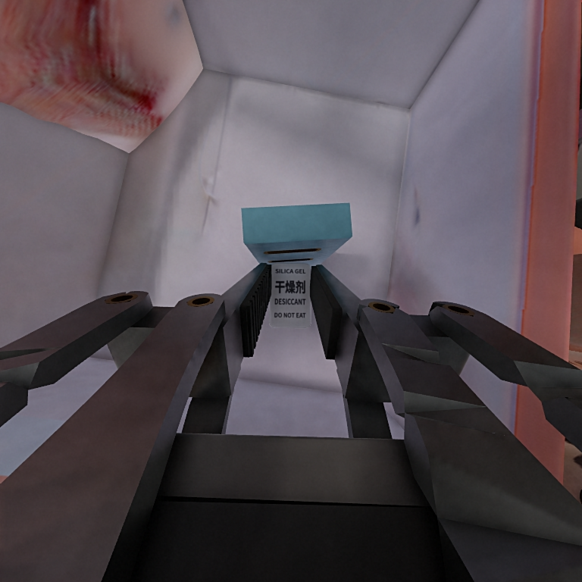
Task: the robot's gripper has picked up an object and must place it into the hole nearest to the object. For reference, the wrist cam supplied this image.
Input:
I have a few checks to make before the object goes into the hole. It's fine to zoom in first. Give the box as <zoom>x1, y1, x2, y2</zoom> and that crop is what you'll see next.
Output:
<zoom>220, 220, 340, 340</zoom>
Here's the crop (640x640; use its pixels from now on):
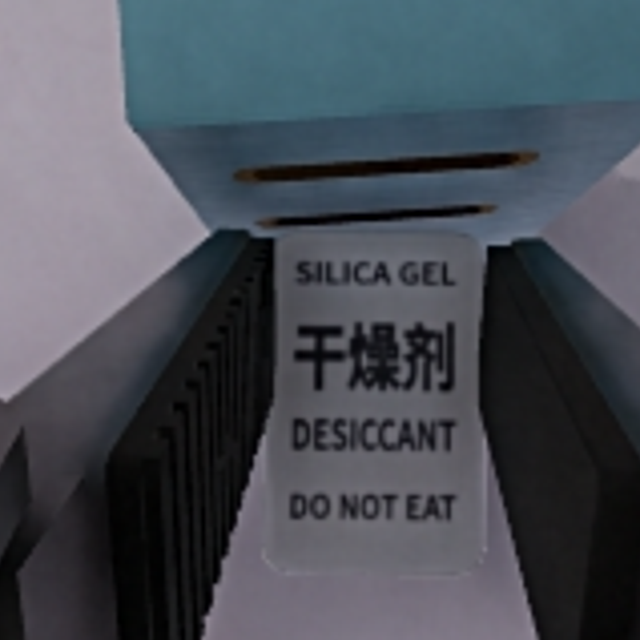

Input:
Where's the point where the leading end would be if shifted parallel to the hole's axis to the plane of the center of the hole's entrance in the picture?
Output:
(375, 207)

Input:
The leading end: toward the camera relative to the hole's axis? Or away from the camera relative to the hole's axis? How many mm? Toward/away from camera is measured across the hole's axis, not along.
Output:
Can't tell exactly from this view: somewhere between 9.0 mm toward and 3.0 mm away. A closer look or another angle would help.

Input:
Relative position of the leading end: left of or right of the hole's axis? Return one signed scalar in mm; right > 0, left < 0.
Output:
-0.1

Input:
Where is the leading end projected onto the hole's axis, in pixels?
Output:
(378, 237)

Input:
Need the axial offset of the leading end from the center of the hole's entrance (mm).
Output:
2.9 mm

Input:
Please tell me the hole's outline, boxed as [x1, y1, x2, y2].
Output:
[269, 206, 483, 226]

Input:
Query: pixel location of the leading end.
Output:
(376, 229)

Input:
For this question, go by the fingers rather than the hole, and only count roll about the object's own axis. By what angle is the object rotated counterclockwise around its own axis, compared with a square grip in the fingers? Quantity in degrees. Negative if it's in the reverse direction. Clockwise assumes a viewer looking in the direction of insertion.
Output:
1

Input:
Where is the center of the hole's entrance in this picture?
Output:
(376, 216)

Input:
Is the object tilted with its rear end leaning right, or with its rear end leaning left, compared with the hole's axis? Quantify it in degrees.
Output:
left, 5°

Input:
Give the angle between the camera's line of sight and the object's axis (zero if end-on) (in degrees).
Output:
72°

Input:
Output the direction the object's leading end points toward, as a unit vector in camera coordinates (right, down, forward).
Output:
[0.01, -0.99, 0.14]

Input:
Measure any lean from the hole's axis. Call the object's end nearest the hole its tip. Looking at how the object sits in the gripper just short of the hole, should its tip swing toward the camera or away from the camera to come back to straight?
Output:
Its tip should swing 7° toward the camera.
